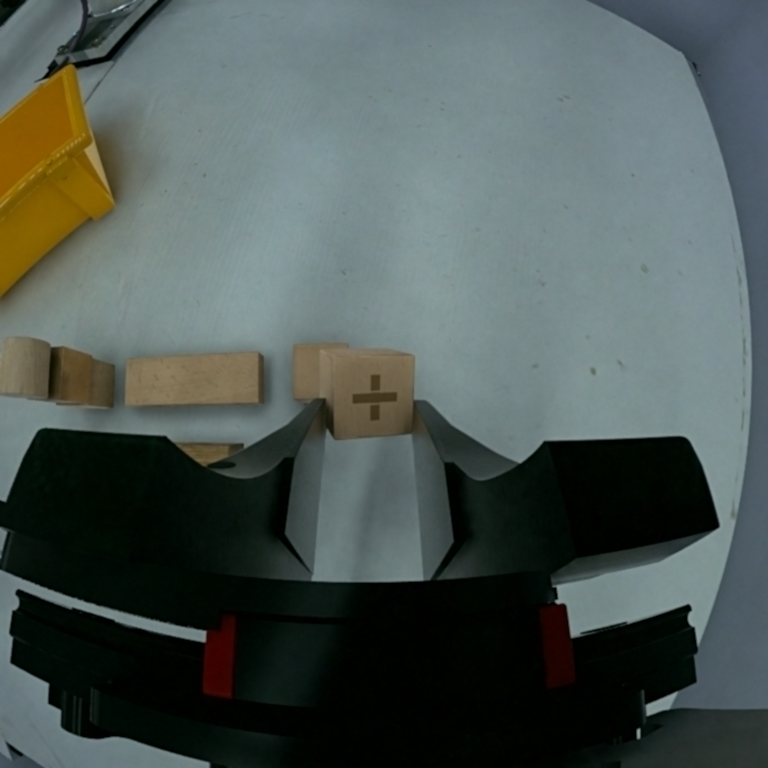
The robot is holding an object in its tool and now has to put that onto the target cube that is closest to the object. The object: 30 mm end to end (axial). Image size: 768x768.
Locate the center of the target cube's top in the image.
(320, 371)

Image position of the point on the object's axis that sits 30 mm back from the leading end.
(375, 397)

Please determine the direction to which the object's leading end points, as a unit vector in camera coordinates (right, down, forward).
[-0.32, -0.17, 0.93]

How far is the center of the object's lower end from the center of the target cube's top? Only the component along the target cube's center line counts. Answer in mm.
Can't tell exactly when looking along the axis: probably 36 to 58 mm. A look from the side would help.

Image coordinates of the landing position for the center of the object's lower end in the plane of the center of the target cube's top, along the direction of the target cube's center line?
(353, 391)

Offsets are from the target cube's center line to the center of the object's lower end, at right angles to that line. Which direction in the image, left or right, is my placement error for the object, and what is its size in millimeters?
Right, 17.6 mm

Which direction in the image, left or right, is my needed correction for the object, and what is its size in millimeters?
Left, 17.6 mm

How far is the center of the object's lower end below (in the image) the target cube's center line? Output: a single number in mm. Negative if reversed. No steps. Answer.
10.9

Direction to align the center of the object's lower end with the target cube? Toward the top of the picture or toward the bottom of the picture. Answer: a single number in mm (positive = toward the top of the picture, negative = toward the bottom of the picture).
10.9

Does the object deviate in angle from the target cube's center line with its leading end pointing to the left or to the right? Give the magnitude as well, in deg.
left, 14°

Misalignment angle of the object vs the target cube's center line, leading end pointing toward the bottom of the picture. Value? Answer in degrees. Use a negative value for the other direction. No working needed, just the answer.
-16
